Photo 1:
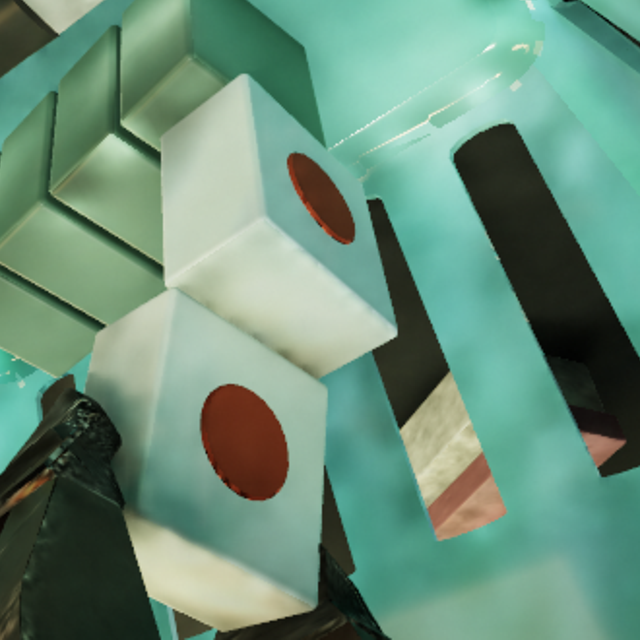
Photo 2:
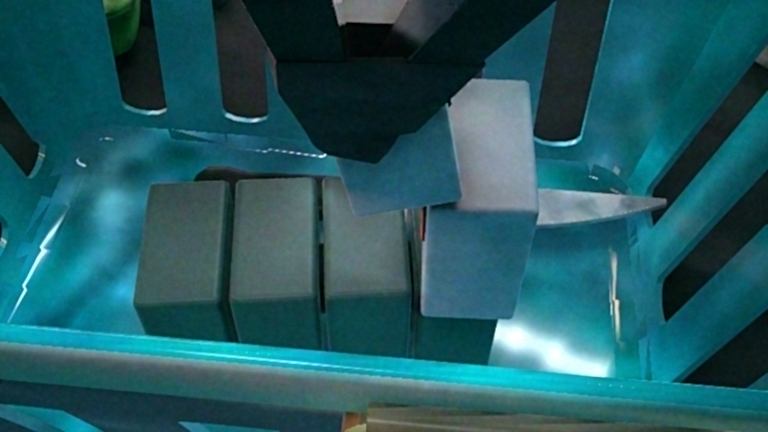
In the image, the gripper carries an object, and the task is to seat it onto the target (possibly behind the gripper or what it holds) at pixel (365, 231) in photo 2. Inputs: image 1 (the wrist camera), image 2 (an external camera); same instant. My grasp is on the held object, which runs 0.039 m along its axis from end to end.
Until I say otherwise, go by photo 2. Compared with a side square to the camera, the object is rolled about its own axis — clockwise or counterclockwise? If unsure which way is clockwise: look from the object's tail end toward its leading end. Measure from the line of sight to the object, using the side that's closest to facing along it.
Clockwise

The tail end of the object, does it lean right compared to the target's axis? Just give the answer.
No

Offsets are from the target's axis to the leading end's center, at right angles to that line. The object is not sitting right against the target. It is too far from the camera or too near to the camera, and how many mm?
Too near to the camera, by 6.7 mm.

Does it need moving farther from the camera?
Yes.

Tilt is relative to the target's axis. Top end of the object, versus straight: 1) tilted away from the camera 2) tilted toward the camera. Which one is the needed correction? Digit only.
2

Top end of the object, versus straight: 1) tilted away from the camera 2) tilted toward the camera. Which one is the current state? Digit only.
1
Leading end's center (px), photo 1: (212, 358)
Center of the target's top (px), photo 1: (149, 211)
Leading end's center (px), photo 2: (402, 142)
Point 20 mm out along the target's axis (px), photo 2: (364, 176)
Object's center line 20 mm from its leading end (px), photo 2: (383, 65)
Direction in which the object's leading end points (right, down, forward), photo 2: [0.18, 0.62, 0.76]
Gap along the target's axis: 38.6 mm
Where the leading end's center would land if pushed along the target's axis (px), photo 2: (397, 255)
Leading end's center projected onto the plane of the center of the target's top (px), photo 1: (201, 208)
